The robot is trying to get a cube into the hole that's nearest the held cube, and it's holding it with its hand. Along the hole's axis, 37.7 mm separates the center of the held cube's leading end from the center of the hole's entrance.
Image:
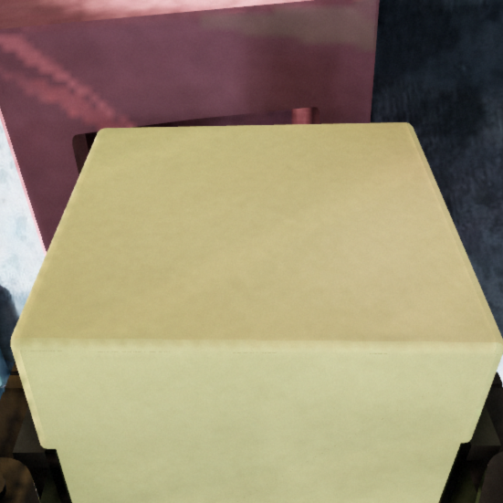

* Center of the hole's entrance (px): x=206, y=225
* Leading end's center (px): x=252, y=250
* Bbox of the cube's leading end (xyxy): [88, 120, 412, 349]
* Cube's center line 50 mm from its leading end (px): x=256, y=400
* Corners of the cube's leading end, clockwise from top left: x=88, y=122, x=412, y=120, x=374, y=344, x=129, y=349
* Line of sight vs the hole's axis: 34 degrees
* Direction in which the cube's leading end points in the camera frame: [-0.04, -0.62, 0.79]
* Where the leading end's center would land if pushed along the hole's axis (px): x=229, y=179
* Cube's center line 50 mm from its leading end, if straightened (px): x=297, y=395
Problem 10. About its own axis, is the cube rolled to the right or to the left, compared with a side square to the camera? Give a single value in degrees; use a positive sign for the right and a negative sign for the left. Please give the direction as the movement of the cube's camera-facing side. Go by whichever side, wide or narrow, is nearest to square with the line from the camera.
1
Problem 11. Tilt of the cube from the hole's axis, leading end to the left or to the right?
Right
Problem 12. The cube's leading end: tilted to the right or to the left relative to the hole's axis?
Right
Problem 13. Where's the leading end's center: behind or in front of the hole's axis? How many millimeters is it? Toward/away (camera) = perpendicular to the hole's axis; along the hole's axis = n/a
In front, 14.7 mm
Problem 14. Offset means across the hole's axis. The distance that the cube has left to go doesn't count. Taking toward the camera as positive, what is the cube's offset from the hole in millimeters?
14.7 mm
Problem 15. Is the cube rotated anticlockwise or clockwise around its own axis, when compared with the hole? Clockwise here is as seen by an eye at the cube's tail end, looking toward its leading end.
Clockwise
